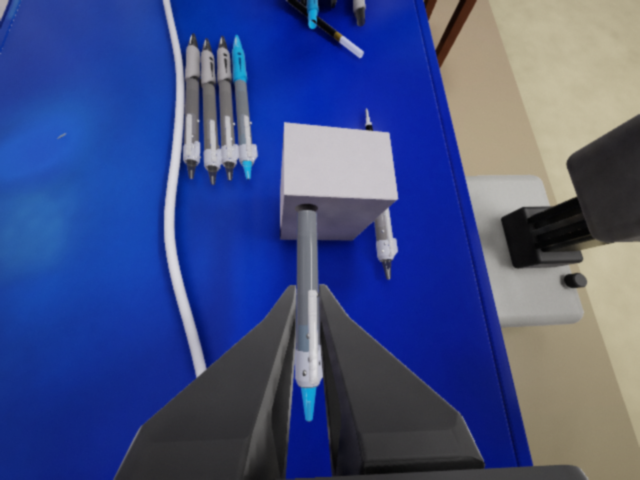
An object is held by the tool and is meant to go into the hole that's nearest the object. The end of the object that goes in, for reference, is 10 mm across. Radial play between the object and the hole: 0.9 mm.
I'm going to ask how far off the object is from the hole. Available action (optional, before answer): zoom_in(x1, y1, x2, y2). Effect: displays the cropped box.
zoom_in(260, 180, 370, 290)
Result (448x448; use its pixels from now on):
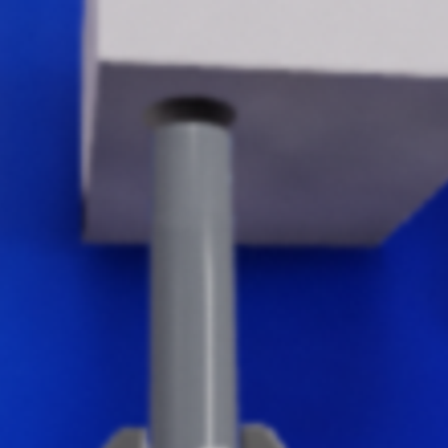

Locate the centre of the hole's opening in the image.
[189, 116]

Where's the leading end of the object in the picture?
[190, 136]

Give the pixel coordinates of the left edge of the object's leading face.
[150, 137]

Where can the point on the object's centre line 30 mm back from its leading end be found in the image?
[193, 379]

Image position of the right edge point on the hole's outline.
[237, 115]

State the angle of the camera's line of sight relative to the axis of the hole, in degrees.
67°

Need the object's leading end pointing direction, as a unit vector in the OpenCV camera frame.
[-0.03, -0.97, 0.26]

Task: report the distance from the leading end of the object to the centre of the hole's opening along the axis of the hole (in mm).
1.6 mm

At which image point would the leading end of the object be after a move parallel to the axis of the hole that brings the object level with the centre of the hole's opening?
[190, 124]

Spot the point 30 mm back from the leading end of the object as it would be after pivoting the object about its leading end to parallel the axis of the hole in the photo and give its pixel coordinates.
[196, 378]
